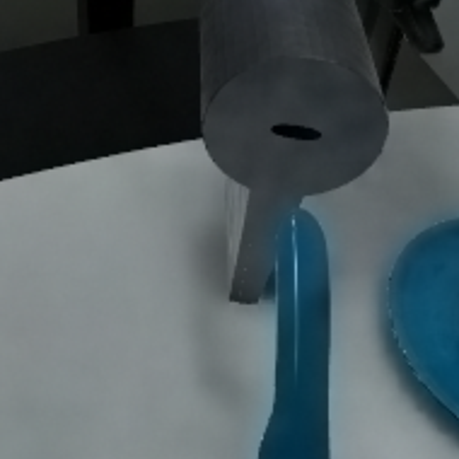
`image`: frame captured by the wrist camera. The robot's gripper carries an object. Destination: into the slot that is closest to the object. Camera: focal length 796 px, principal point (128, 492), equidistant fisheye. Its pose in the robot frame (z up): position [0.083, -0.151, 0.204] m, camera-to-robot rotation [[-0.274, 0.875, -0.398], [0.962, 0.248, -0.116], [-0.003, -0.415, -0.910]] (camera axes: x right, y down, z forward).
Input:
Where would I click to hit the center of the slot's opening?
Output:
(296, 132)
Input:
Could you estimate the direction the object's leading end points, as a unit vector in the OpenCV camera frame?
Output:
[0.04, -1.00, 0.03]
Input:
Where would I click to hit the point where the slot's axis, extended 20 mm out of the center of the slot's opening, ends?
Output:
(303, 184)
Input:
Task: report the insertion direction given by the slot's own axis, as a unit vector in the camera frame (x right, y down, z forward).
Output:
[0.05, -0.91, 0.41]
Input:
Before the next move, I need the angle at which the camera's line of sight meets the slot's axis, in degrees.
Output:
40
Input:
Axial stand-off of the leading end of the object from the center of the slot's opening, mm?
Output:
34 mm
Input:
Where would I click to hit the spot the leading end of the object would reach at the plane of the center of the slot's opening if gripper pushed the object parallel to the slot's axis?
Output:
(288, 117)
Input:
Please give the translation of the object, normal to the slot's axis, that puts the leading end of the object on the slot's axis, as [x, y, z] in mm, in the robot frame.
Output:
[-0.6, 2.6, -4.6]
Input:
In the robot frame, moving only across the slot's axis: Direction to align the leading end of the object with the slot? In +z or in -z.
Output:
-z
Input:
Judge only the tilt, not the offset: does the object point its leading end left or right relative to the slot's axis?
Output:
right
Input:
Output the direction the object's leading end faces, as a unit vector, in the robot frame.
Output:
[-0.90, -0.22, 0.38]
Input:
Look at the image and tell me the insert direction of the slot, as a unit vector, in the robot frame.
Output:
[-0.97, -0.23, 0.00]
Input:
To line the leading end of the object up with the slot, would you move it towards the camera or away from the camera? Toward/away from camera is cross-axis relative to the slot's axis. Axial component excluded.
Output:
away
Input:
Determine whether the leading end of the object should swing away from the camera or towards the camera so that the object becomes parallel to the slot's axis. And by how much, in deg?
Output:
22° away
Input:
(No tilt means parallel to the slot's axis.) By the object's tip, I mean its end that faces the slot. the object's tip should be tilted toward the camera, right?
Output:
no
